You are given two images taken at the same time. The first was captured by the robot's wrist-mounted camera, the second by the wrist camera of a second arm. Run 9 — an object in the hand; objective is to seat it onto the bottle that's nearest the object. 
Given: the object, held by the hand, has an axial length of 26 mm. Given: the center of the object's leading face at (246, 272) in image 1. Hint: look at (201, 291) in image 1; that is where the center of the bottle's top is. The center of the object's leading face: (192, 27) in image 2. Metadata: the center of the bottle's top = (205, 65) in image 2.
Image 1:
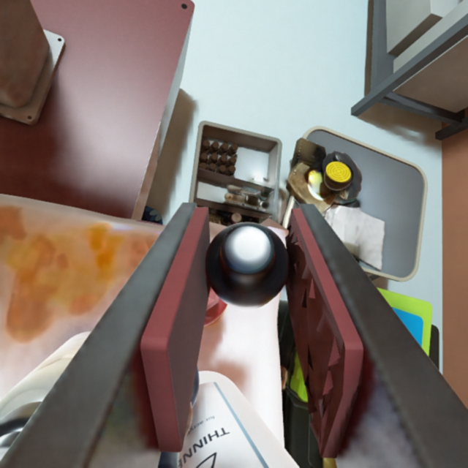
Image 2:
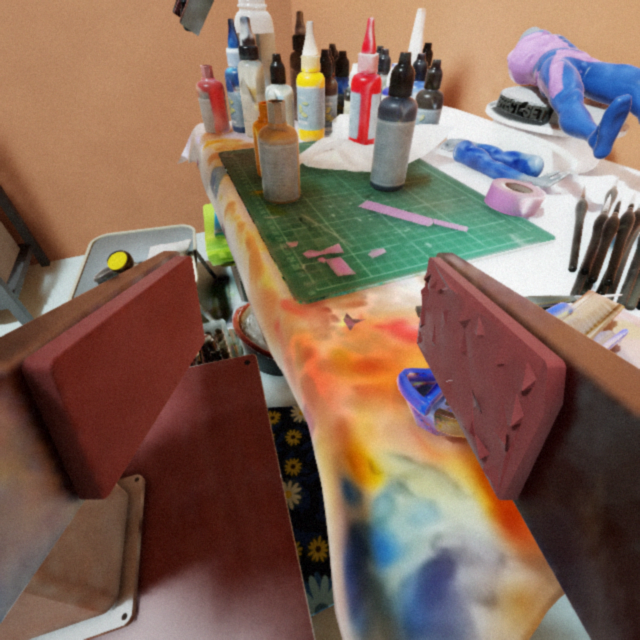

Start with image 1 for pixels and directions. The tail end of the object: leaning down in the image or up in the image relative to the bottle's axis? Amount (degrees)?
9° up
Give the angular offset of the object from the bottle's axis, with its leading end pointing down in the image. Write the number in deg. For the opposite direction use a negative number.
9
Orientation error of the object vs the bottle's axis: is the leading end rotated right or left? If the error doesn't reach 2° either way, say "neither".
right
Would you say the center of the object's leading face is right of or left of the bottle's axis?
right
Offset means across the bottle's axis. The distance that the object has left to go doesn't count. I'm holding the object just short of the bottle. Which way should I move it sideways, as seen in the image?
Left.
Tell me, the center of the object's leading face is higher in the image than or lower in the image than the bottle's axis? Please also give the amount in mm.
6.9 mm higher
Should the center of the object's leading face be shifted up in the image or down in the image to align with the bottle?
down
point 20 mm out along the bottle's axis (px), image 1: (213, 295)
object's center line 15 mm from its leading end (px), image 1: (246, 262)
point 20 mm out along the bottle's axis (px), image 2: (202, 45)
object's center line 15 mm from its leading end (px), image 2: (187, 11)
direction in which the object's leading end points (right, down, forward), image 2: [-0.02, 0.45, 0.89]
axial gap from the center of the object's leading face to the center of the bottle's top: 36.1 mm
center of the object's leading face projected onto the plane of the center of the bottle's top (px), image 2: (199, 65)
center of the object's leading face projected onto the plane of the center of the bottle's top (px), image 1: (216, 272)
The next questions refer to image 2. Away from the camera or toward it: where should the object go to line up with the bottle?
Toward it
